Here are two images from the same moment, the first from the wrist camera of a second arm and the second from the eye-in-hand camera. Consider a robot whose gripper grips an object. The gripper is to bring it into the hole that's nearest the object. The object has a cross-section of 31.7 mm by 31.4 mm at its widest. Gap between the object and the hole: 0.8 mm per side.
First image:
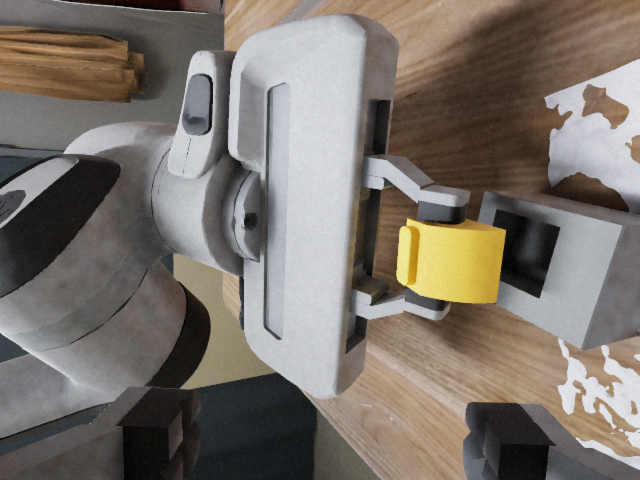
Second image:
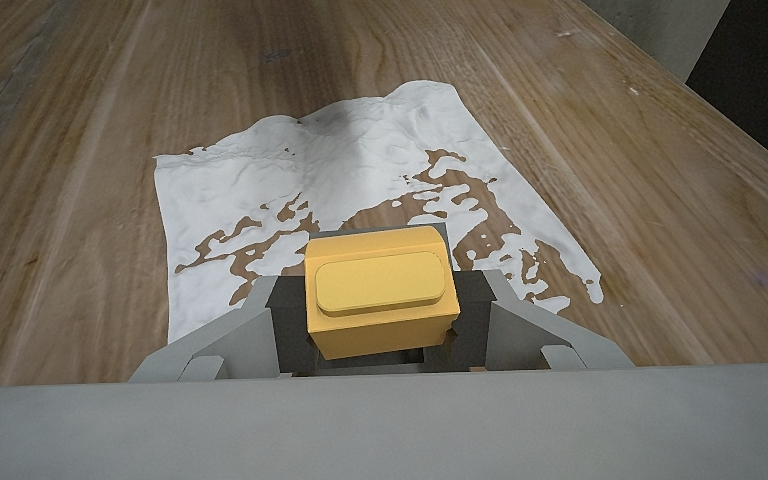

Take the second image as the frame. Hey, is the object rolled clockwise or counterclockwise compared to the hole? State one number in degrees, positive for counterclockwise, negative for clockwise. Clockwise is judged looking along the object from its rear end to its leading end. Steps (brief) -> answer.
Across its leading end, its midline runs from (321, 303) to (431, 290)
Matched to the hole, that would run from (321, 299) to (432, 294)
So it's rolled about 5° counterclockwise
Answer: 5
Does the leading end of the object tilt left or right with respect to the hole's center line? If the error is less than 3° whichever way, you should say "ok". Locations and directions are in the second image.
ok
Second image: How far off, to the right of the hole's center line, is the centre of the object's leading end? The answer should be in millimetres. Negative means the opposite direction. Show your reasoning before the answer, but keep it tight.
Leading end at (377, 296), hole at (372, 317)
Gap along the axis ≈ 20.3 mm
Pushed straight in, it lands at (382, 328)
Its miss has a component of 8.1 px right
Scale that way ≈ 3.06 px/mm
Offset = 8.1 / 3.06 = 2.6 mm
Answer: 2.6
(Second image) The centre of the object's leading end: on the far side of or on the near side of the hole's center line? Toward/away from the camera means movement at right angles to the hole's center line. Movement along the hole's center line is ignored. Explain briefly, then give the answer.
The second image: leading end at (377, 296), hole at (372, 317)
The first image: leading end at (477, 257), hole at (517, 251)
Let g be the gap along the axis, d the offset away from the second image's camera, and s the offset to the right in the second image
s ≈ 2.6 mm
In the second image it looks 5.3 mm out along the axis: 0.47 g + 0.88 d - 0.02 s = 5.3
In the first image it looks 16.2 mm out along the axis: 0.59 g - 0.78 d + 0.2 s = 16.2
Solving: g = 20.3 mm, d = -4.8 mm
Answer: Near side
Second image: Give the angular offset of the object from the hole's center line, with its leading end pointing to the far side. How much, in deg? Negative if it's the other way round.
12
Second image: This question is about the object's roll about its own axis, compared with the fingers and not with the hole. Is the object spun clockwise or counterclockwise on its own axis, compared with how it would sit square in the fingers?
Counterclockwise
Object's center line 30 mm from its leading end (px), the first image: (418, 260)
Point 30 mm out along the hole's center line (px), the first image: (471, 254)
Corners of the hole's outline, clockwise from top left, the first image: (496, 208), (560, 227), (539, 298), (481, 271)
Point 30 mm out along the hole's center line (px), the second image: (361, 265)
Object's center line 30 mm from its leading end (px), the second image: (375, 251)
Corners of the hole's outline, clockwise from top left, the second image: (324, 278), (417, 272), (427, 362), (319, 369)
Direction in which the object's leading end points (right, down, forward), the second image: [0.00, 0.46, 0.89]
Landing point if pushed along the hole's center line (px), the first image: (507, 255)
